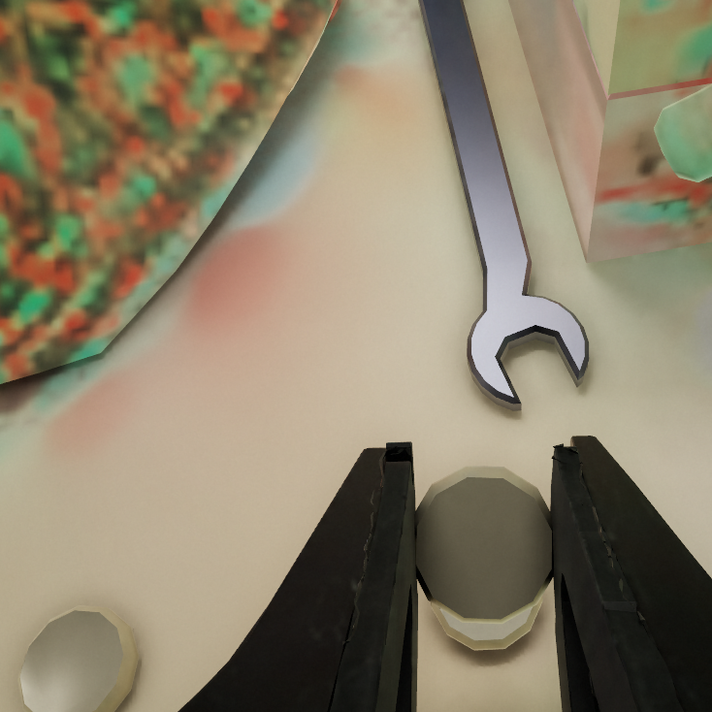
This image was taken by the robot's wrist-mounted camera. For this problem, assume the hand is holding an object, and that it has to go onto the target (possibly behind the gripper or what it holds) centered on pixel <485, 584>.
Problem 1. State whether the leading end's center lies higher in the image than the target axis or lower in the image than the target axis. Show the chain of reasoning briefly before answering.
Leading end at (482, 537), target at (485, 584)
Gap along the axis ≈ 32.1 mm
Pushed straight on, it lands at (489, 599)
Its miss has a component of 15.1 px down in the image
Scale that way ≈ 7.58 px/mm
Offset = 15.1 / 7.58 = 2.0 mm
=> Lower
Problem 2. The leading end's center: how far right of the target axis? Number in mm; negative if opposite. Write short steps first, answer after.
Leading end at (482, 537), target at (485, 584)
Gap along the axis ≈ 32.1 mm
Pushed straight on, it lands at (489, 599)
Its miss has a component of 3.1 px right
Scale that way ≈ 7.11 px/mm
Offset = 3.1 / 7.11 = 0.4 mm
=> +0.4
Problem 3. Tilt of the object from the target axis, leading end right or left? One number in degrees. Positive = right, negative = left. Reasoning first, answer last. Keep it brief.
Leading end at (482, 537)
10 mm back along its center line: (485, 560)
If it were straight, that would be at (480, 511)
The difference has a component of 3.6 px right
At about 9.96 px/mm, that's 3.6 / 9.96 = 0.4 mm
Its top leans asin(0.4 / 10) = 2° that way, so its leading end points left
=> -2
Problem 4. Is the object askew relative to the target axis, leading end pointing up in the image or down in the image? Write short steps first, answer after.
Leading end at (482, 537)
10 mm back along its center line: (485, 560)
If it were straight, that would be at (480, 511)
The difference has a component of 47.0 px down in the image
At about 10.26 px/mm, that's 47.0 / 10.26 = 4.6 mm
Its top leans asin(4.6 / 10) = 27° that way, so its leading end points up in the image
=> Up
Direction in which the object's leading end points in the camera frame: [0.02, 0.13, 0.99]
